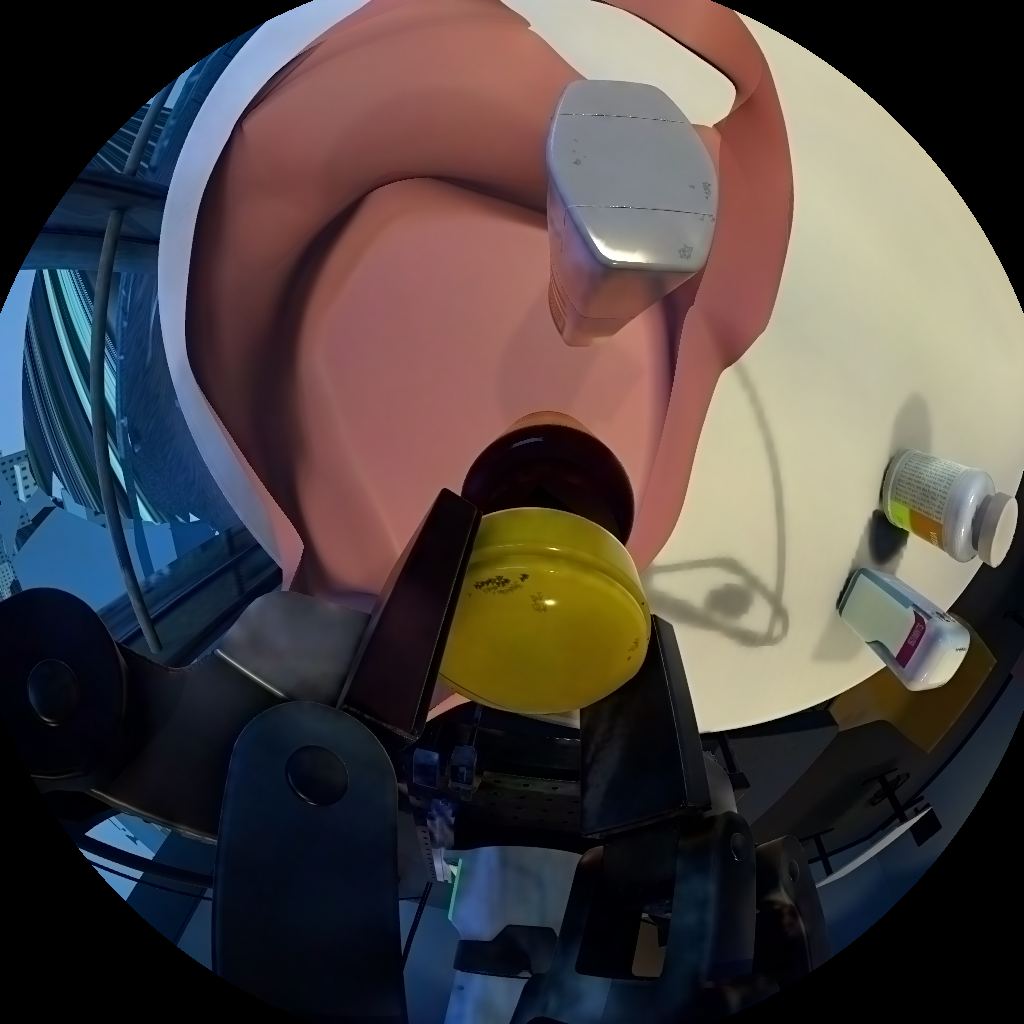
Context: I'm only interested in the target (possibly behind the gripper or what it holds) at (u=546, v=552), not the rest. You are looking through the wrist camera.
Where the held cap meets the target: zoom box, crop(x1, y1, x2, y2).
crop(440, 380, 820, 760)
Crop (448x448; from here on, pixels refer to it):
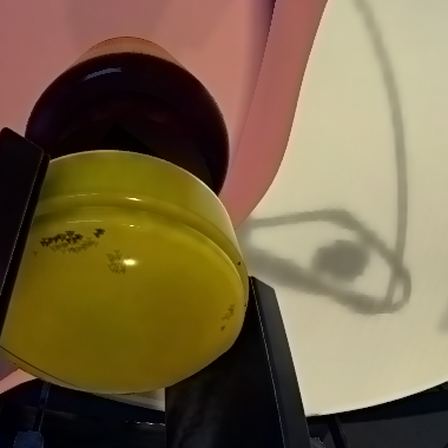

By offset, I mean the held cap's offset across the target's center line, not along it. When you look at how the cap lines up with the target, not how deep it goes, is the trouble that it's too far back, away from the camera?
Yes

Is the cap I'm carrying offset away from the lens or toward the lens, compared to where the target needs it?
It's offset away from the lens.

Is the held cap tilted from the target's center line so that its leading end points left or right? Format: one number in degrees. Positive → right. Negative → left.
0

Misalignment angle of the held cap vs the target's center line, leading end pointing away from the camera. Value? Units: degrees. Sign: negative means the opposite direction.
-13

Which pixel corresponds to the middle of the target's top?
(125, 203)

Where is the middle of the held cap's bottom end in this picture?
(110, 257)

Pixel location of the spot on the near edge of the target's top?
(129, 114)

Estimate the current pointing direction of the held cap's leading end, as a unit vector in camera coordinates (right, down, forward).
[0.10, -0.51, 0.86]

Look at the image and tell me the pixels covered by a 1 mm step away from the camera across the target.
5.1

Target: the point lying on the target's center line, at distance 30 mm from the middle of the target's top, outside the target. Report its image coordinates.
(123, 305)

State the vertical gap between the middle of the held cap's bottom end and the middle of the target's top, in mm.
10

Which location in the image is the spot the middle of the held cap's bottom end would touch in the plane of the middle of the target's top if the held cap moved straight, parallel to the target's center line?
(113, 228)

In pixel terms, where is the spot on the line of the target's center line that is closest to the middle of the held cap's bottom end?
(125, 229)
